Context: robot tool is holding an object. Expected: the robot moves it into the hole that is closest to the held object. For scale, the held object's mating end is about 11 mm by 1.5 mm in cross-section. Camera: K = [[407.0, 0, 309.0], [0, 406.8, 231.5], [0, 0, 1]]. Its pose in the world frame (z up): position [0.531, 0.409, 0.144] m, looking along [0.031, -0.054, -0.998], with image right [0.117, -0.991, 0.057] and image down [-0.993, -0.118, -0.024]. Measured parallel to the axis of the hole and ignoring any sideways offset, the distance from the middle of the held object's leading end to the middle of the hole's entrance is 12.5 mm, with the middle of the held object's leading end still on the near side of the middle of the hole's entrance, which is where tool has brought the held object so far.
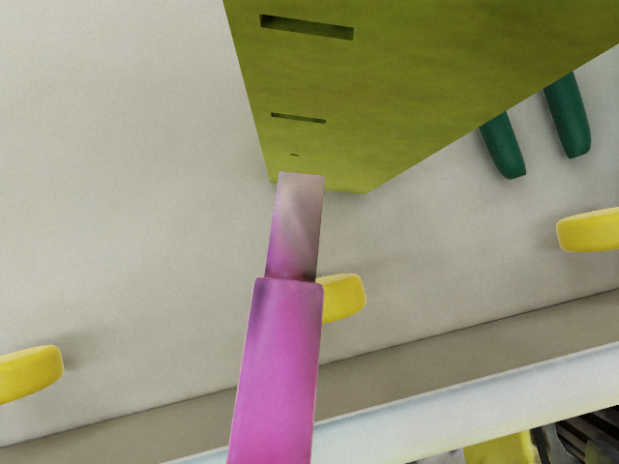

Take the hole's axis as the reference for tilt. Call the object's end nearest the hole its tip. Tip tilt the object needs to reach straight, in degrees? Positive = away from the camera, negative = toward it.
-21°

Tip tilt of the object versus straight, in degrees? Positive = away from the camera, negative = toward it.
+21°

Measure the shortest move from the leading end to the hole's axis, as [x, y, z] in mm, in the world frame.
[0.0, 2.4, 2.8]

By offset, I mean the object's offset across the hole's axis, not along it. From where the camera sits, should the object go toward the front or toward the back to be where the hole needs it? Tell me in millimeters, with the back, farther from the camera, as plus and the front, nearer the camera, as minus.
-2.8 mm

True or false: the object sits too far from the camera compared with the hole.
True

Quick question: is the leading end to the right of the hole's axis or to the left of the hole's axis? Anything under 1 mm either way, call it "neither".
right

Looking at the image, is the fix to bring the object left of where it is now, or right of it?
The fix is to bring it left.

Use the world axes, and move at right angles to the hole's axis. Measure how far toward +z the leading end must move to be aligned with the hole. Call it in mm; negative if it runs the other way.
2.8

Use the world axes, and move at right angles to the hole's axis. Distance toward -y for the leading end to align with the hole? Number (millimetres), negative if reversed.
-2.4

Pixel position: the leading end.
(301, 174)

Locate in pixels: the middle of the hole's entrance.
(298, 118)

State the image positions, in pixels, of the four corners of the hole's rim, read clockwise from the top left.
(270, 112), (326, 119), (325, 123), (271, 116)

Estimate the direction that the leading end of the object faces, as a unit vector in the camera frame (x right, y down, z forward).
[0.09, -0.92, 0.38]

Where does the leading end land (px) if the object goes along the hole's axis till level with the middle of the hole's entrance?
(308, 123)
